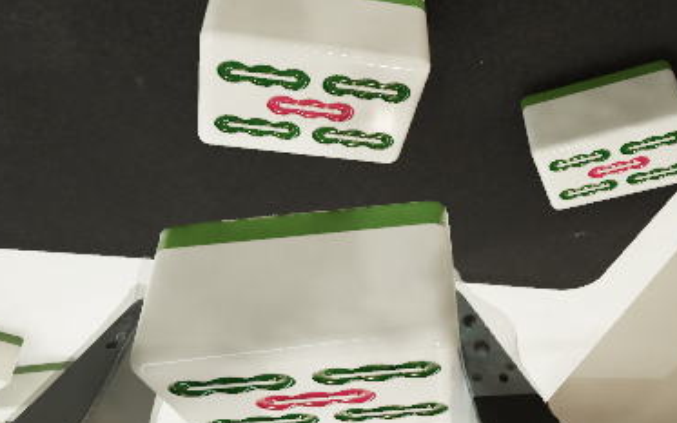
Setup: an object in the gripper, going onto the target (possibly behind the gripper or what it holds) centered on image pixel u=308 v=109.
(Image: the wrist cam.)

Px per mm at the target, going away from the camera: 3.3
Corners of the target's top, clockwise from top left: (200,33), (432,69), (393,169), (195,145)
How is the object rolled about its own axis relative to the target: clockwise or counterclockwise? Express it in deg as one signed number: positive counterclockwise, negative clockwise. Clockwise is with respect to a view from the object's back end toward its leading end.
21
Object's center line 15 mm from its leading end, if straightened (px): (316,354)
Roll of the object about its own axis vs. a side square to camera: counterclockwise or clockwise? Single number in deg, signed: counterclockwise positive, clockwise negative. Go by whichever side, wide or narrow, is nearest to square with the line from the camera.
13
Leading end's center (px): (321,264)
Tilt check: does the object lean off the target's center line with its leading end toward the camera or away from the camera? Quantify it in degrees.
Away, 1°
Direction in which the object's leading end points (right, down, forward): [-0.04, -0.72, 0.70]
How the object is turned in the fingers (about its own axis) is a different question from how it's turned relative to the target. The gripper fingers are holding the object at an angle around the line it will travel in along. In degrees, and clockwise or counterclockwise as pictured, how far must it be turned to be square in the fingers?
8 degrees, clockwise
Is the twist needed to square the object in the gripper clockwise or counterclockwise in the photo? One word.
clockwise
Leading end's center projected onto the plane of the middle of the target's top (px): (329,109)
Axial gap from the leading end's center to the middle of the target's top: 34.9 mm
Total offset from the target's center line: 4.4 mm
